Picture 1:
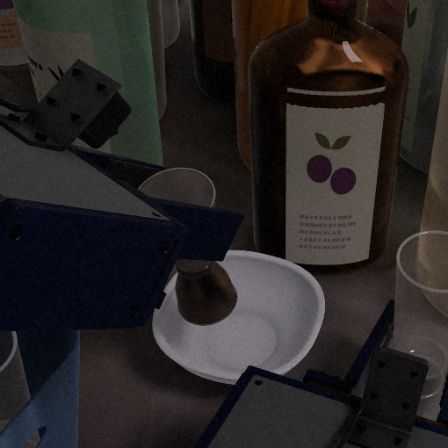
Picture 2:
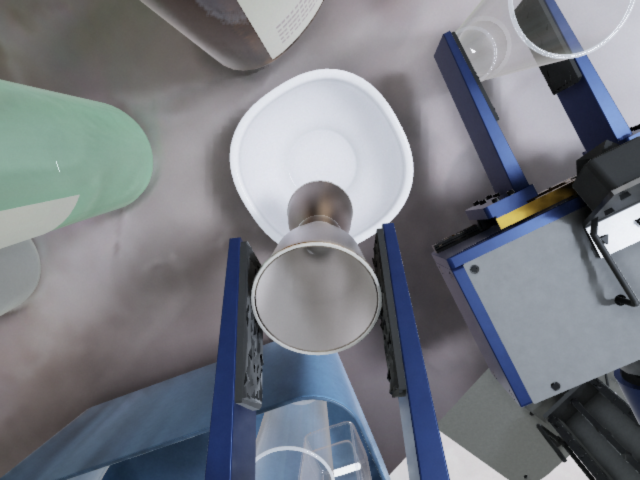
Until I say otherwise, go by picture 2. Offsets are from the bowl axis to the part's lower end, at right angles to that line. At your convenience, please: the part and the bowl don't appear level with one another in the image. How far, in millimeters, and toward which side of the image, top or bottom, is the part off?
Toward the bottom, 22.2 mm
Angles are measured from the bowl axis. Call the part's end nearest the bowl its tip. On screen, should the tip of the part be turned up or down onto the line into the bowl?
down
